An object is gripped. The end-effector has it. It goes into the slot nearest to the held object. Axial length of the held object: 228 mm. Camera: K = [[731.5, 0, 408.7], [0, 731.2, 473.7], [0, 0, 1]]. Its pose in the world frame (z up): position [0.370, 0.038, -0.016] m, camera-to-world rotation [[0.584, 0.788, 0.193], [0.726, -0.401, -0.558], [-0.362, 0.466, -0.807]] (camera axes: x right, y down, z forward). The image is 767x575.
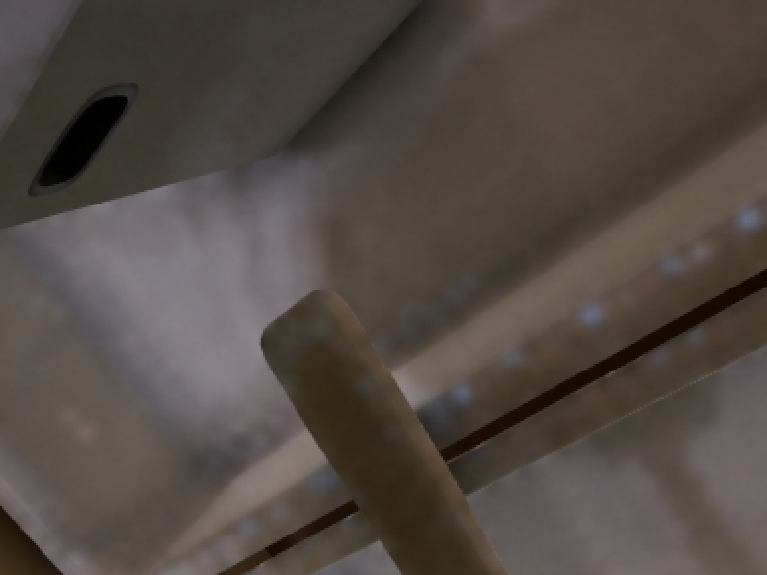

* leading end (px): [290, 308]
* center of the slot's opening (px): [82, 142]
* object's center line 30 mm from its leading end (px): [410, 503]
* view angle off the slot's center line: 69°
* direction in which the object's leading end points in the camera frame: [-0.51, -0.84, -0.16]
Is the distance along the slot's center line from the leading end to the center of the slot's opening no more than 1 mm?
no
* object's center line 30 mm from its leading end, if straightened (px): [425, 490]
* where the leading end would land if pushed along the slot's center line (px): [130, 92]
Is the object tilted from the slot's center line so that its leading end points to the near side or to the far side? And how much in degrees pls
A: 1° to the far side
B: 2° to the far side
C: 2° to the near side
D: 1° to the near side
B
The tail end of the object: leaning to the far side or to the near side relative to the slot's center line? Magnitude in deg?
near side, 2°
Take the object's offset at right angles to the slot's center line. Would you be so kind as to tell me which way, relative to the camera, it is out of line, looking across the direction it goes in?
Toward the camera
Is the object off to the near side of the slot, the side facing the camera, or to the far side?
near
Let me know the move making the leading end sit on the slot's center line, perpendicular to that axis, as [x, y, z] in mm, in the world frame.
[0.0, -8.9, 2.2]
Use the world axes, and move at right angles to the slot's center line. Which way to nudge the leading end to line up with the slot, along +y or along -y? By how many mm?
-y, 8.9 mm
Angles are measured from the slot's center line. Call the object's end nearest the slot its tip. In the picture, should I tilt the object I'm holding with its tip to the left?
Yes
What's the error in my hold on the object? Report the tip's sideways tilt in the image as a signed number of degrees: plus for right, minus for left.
5°
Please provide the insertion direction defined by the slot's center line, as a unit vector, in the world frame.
[-1.00, 0.00, 0.00]
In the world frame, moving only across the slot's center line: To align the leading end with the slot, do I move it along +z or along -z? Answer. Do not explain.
+z
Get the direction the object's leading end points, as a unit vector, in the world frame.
[-1.00, 0.05, -0.08]
